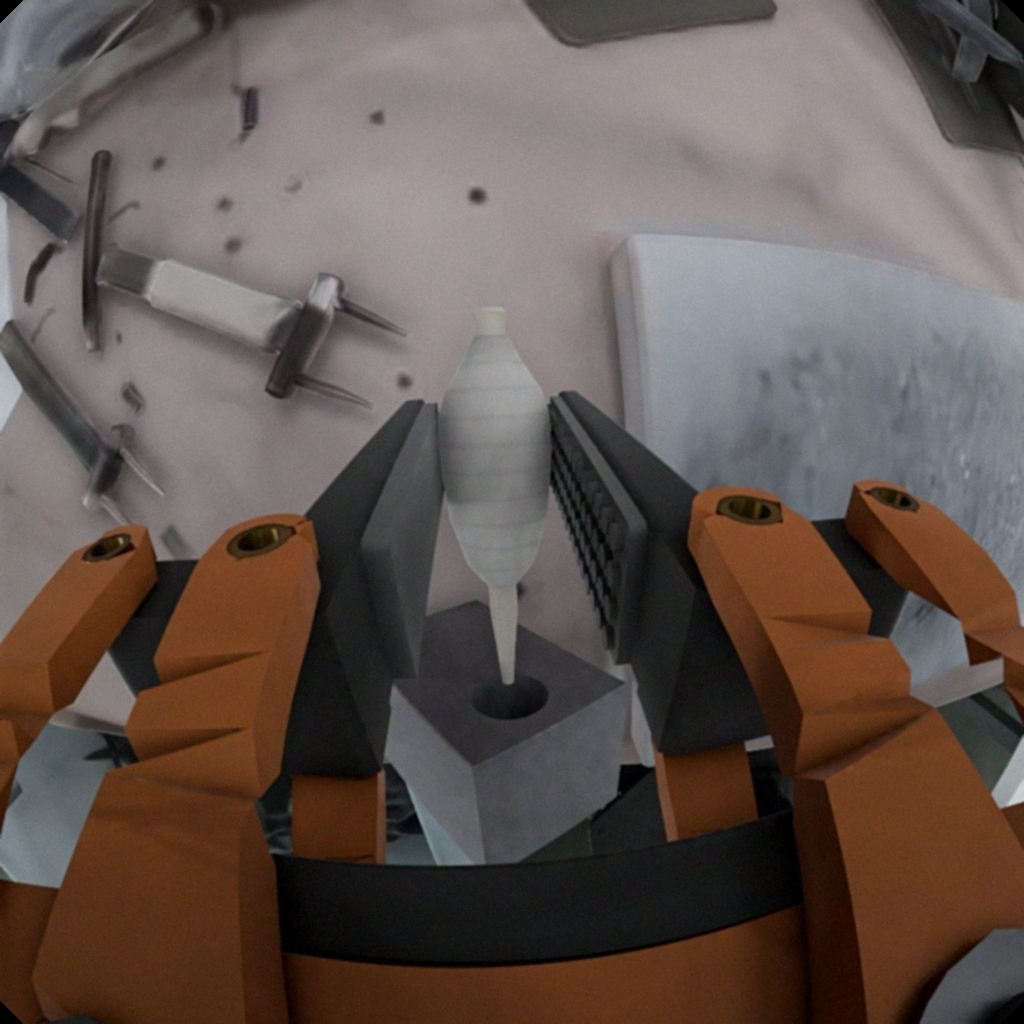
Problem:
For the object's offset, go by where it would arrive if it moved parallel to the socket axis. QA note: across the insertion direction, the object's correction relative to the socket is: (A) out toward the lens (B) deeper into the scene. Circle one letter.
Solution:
A
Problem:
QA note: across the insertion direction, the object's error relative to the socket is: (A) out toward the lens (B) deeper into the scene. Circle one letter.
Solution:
B
